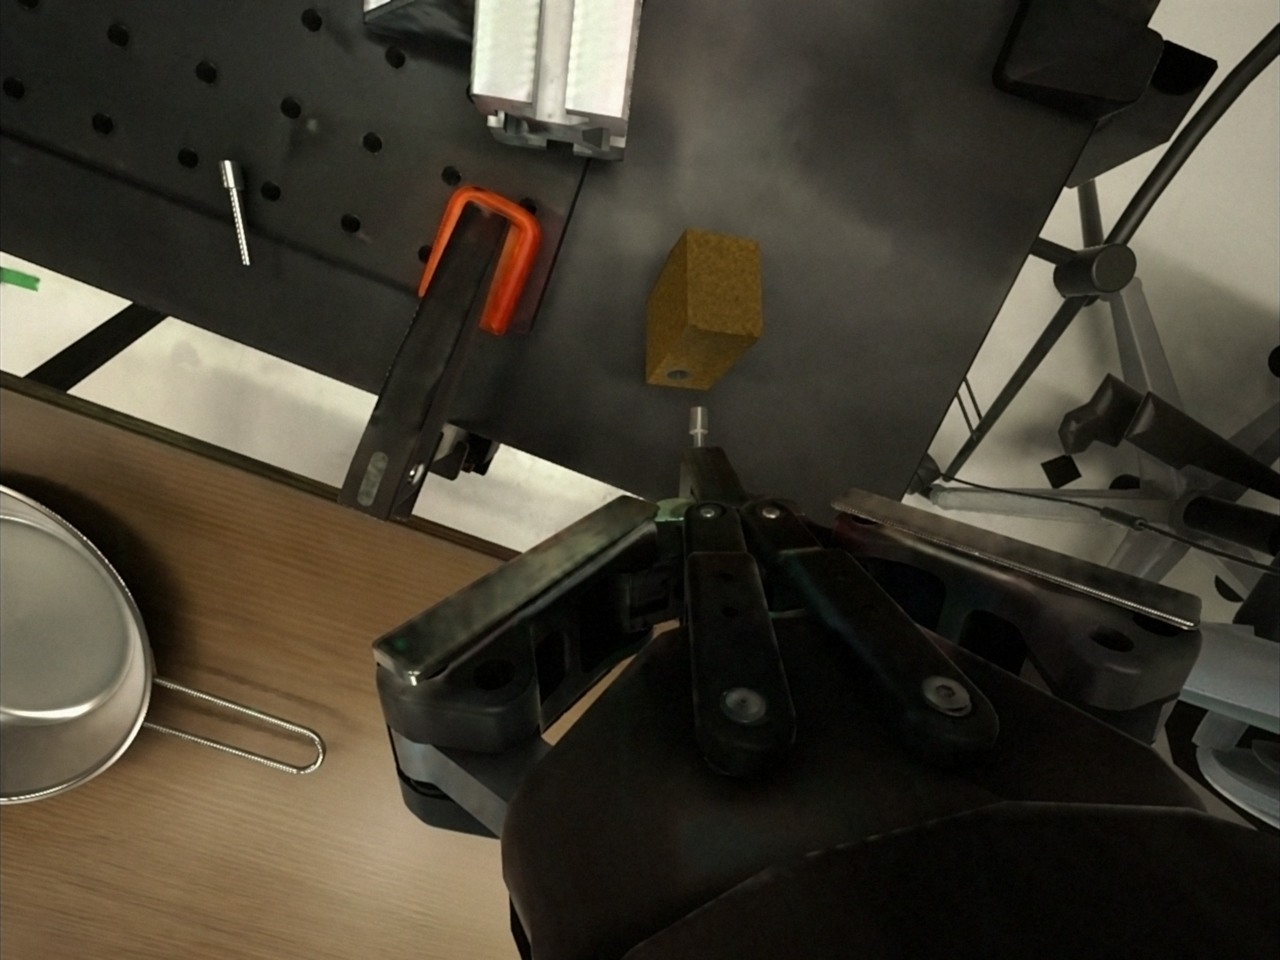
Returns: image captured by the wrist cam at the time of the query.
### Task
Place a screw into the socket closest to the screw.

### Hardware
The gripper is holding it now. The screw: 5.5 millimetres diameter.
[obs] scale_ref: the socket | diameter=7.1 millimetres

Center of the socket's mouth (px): (678, 374)
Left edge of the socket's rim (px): (666, 375)
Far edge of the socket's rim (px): (678, 379)
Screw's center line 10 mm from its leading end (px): (698, 441)
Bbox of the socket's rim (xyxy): [667, 370, 689, 379]
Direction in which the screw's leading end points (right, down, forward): [0.00, -0.97, 0.22]
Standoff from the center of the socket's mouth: 1.25 cm
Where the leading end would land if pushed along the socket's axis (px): (697, 371)
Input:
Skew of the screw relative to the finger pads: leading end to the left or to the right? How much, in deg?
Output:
Right, 3°
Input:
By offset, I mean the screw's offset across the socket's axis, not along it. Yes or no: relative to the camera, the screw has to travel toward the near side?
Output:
No
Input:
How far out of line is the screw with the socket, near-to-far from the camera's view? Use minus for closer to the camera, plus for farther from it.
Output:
-2.5 mm
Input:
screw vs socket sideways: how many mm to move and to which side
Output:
6.0 mm, left
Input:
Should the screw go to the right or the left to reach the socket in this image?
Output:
The left
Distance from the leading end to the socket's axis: 0.65 cm
